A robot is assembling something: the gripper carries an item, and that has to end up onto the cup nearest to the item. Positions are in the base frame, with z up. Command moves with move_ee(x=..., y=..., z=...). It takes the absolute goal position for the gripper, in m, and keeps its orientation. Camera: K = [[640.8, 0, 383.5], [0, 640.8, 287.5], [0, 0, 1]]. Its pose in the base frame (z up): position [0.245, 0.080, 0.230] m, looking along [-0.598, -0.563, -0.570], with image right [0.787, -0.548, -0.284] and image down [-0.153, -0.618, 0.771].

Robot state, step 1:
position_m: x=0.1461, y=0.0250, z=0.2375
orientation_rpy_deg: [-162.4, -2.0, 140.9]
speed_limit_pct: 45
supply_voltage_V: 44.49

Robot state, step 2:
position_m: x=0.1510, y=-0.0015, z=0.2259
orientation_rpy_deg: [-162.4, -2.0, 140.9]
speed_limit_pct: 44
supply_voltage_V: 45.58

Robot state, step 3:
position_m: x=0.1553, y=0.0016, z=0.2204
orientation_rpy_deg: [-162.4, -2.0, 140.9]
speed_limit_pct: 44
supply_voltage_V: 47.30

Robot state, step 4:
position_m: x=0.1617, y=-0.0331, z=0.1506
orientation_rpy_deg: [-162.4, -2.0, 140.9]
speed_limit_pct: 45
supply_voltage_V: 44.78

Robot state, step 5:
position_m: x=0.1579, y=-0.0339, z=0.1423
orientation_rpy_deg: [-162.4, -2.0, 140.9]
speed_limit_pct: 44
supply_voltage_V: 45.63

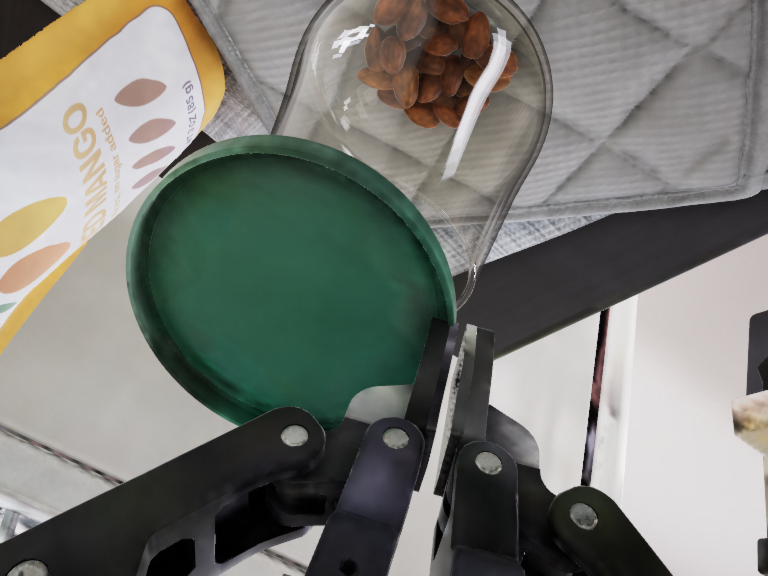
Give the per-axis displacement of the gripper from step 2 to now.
x=0.0069, y=-0.0324, z=-0.0836

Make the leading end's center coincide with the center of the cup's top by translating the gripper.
move_ee(x=0.1664, y=-0.0419, z=0.1211)
